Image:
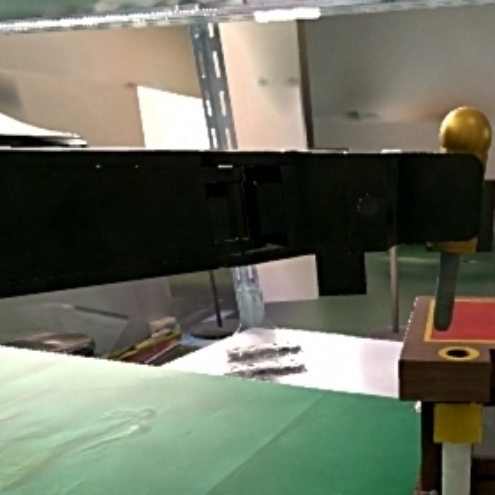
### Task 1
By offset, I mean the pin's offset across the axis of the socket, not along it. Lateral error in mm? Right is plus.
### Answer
-5.8 mm
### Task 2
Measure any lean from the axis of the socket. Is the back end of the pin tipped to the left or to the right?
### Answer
right
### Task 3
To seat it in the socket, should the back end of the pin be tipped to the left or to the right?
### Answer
left
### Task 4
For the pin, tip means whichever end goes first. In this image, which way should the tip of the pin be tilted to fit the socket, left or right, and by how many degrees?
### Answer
Right, 6.5 degrees
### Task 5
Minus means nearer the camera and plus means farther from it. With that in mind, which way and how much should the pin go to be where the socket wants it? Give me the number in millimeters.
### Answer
+3.7 mm
